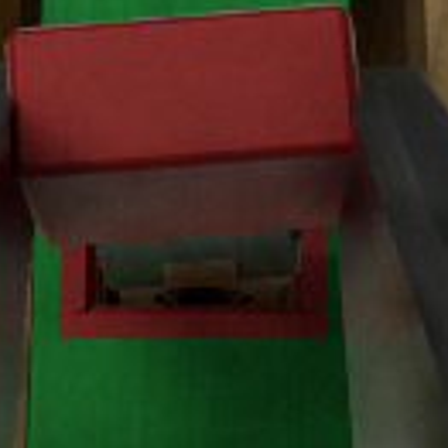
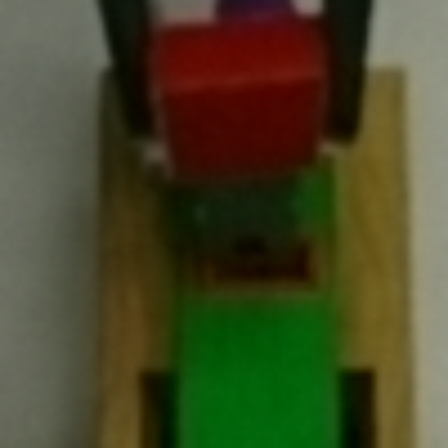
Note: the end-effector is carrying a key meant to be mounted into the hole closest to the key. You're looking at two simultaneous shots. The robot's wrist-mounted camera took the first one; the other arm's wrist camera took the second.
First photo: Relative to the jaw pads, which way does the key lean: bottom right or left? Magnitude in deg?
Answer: 0.0°
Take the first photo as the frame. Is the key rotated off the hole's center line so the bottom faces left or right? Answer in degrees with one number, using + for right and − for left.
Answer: -1.0
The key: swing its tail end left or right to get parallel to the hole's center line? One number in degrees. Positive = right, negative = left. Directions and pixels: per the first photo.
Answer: -1.0
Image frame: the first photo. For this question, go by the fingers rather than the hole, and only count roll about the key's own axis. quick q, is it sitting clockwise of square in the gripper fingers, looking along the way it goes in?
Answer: no
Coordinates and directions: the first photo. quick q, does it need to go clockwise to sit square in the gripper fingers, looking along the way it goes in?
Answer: yes
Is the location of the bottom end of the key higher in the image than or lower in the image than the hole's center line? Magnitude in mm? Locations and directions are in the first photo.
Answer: 0 mm
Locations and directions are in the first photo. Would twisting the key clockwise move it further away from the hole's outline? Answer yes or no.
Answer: No
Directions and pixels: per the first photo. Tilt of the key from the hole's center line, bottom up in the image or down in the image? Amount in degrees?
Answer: up, 2.4°
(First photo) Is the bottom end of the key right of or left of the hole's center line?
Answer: right
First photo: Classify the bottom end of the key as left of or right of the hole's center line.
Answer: right
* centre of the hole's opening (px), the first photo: [192, 269]
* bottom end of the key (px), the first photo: [202, 263]
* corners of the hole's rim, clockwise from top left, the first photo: [92, 233], [294, 232], [295, 306], [90, 307]
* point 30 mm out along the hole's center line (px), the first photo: [173, 166]
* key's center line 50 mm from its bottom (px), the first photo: [183, 96]
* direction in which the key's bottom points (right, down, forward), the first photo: [0.05, 0.31, 0.95]
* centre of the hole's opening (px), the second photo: [256, 262]
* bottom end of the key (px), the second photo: [250, 256]
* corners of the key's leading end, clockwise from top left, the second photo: [208, 251], [291, 243], [293, 262], [209, 270]
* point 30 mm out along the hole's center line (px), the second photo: [253, 170]
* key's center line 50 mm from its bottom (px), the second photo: [237, 59]
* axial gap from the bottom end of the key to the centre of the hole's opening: 2 mm
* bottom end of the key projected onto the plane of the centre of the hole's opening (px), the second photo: [250, 262]
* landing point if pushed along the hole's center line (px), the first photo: [203, 270]
